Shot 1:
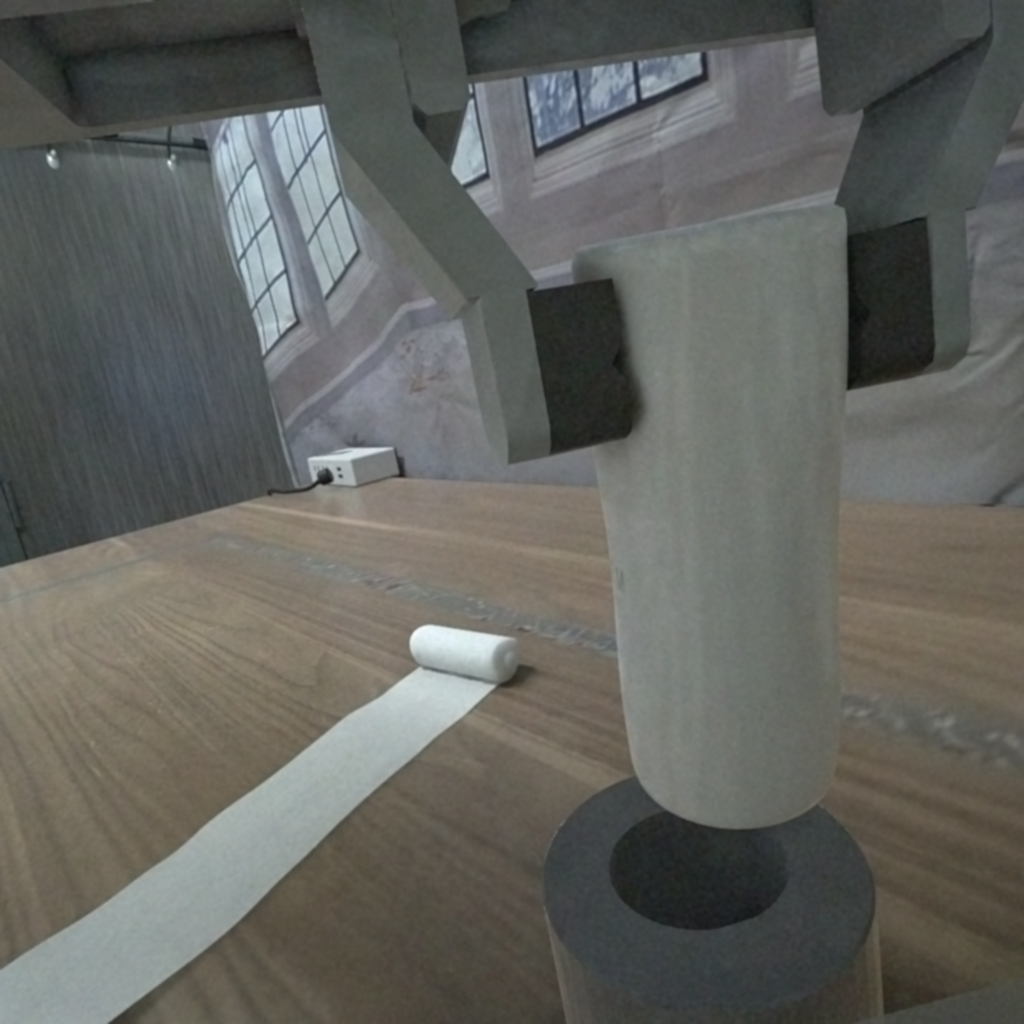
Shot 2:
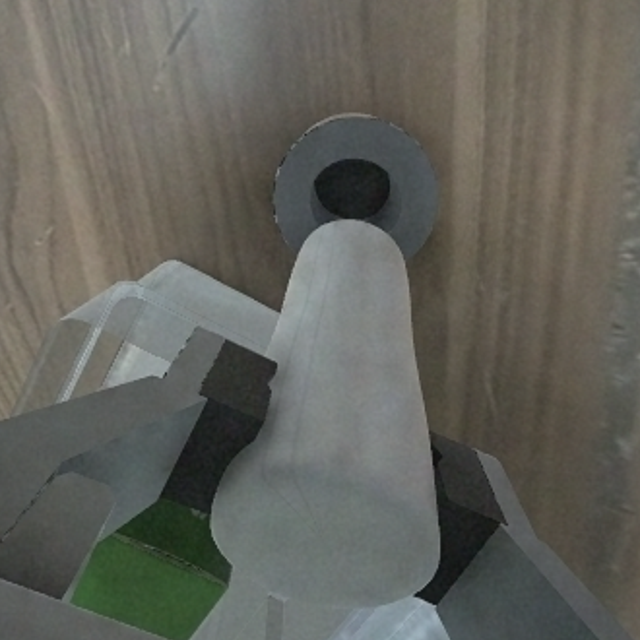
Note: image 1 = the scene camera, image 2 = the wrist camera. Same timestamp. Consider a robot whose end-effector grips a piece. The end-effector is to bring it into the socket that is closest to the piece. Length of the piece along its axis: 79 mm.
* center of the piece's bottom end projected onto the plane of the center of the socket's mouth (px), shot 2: (349, 235)

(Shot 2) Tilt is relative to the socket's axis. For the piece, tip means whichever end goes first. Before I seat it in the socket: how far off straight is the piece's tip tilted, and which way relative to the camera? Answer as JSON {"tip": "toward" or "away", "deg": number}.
{"tip": "toward", "deg": 6}

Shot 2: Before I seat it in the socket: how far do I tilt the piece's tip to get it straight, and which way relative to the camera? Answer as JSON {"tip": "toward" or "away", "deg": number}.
{"tip": "away", "deg": 6}
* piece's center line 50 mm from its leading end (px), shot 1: (714, 461)
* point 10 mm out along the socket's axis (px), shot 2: (357, 209)
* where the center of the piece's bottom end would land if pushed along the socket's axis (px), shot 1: (747, 903)
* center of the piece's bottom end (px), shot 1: (731, 758)
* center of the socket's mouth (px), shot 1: (696, 861)
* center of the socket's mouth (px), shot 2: (355, 202)

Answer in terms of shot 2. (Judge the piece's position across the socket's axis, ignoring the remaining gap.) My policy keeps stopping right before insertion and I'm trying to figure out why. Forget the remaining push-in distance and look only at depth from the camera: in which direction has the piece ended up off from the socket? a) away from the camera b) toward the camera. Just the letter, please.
a

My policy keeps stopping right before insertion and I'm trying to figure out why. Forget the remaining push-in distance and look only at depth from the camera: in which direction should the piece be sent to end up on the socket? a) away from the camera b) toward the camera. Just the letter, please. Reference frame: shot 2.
b
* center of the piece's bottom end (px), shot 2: (352, 263)
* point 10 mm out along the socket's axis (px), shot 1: (690, 814)
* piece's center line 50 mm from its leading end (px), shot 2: (339, 387)
